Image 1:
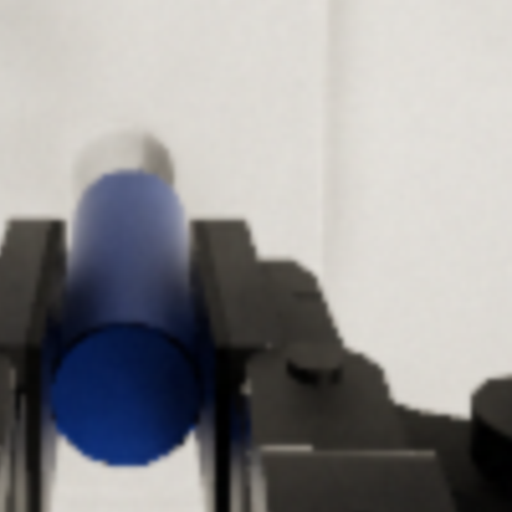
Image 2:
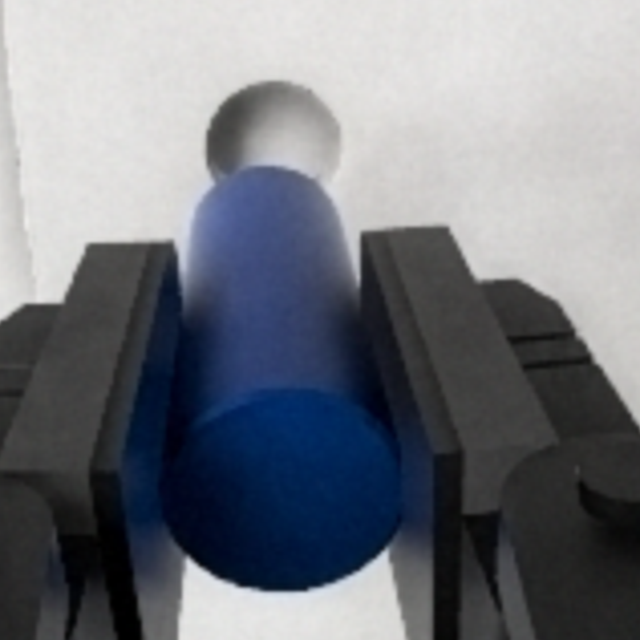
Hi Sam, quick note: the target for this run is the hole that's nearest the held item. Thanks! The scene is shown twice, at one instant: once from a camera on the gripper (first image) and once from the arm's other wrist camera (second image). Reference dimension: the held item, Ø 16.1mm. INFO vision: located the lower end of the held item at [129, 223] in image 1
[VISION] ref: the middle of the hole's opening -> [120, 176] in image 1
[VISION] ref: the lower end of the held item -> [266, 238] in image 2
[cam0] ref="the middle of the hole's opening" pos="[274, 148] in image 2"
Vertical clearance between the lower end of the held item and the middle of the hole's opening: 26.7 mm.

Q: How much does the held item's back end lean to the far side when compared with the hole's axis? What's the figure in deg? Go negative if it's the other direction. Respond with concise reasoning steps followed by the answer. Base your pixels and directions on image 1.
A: Leading end at [129, 223]
30 mm back along its center line: [127, 315]
If it were straight, that would be at [121, 311]
The difference has a component of 4.0 px to the far side
At about 8.1 px/mm, that's 4.0 / 8.1 = 0.5 mm
Its back end leans asin(0.5 / 30) = 1° that way, so its leading end points to the near side
=> 1
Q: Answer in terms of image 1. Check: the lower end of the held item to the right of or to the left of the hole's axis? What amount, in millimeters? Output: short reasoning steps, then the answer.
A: Leading end at [129, 223], hole at [120, 176]
Gap along the axis ≈ 26.7 mm
Pushed straight in, it lands at [134, 166]
Its miss has a component of 12.8 px right
Scale that way ≈ 6.15 px/mm
Offset = 12.8 / 6.15 = 2.1 mm
=> right, 2.1 mm
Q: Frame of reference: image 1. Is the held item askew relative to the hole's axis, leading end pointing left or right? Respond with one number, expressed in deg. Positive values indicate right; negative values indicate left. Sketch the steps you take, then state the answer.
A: Leading end at [129, 223]
30 mm back along its center line: [127, 315]
If it were straight, that would be at [121, 311]
The difference has a component of 6.1 px right
At about 8.48 px/mm, that's 6.1 / 8.48 = 0.7 mm
Its back end leans asin(0.7 / 30) = 1° that way, so its leading end points left
=> -1
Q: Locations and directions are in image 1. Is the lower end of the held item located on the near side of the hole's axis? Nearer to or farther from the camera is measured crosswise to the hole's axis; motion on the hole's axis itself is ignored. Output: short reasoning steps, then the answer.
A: Image 1: leading end at [129, 223], hole at [120, 176]
Image 2: leading end at [266, 238], hole at [274, 148]
Let g be the gap along the axis, d the offset away from image 1's camera, and s the offset to the right in image 1
s ≈ 2.1 mm
In image 1 it looks 6.3 mm out along the axis: 0.31 g + 0.95 d - 0.02 s = 6.3
In image 2 it looks 9.1 mm out along the axis: 0.29 g - 0.93 d - 0.21 s = 9.1
Solving: g = 26.5 mm, d = -2.0 mm
=> yes
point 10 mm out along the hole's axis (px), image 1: [118, 196]
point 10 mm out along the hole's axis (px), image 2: [278, 173]
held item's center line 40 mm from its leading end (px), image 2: [279, 430]
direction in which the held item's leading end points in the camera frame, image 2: [-0.08, -0.20, 0.98]
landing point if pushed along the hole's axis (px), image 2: [257, 162]
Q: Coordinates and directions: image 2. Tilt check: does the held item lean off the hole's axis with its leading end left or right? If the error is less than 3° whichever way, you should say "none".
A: none
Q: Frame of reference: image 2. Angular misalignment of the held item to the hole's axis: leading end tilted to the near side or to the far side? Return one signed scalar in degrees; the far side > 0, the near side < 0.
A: 1
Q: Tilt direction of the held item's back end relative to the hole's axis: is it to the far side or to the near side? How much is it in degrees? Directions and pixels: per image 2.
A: near side, 1°
